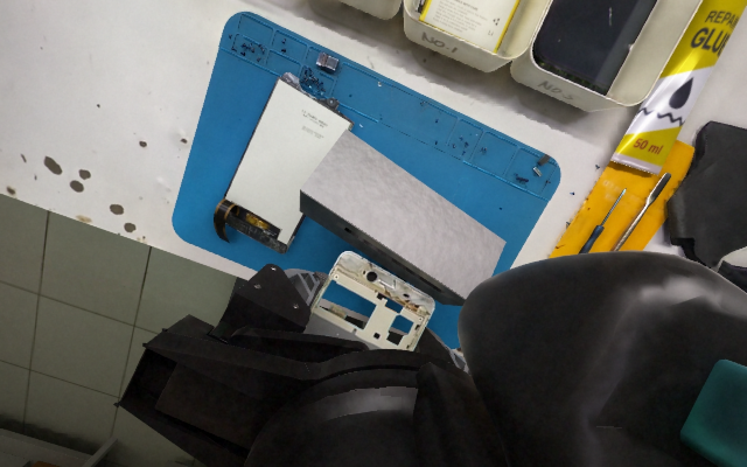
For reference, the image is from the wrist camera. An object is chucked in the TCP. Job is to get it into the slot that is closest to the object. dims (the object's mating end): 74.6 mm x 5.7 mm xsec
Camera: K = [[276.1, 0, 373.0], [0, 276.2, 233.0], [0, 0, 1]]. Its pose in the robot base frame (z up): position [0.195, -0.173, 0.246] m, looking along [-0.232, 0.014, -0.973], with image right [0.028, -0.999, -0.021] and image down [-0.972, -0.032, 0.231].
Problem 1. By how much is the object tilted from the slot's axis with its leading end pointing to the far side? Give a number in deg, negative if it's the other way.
-9
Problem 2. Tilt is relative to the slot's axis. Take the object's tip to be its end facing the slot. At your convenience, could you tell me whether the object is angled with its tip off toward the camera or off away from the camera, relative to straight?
Toward
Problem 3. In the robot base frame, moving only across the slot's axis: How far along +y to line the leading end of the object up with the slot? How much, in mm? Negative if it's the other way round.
1.1
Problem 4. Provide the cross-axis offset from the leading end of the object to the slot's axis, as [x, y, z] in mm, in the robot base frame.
[9.2, 1.1, 12.3]
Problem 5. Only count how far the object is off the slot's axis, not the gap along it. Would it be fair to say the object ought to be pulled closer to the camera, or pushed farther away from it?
pulled
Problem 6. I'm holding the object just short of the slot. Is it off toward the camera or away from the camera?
It's off away from the camera.
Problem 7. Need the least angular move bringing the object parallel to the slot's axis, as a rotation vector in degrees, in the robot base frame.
[3, 8, -3]
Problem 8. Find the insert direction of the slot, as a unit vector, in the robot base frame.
[0.73, -0.47, -0.50]
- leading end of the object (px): [392, 274]
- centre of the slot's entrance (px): [395, 261]
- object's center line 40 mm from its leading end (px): [363, 327]
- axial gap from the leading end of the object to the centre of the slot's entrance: 4.8 mm
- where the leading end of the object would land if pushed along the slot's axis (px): [395, 268]
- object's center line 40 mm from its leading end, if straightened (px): [362, 328]
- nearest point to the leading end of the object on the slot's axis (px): [391, 267]
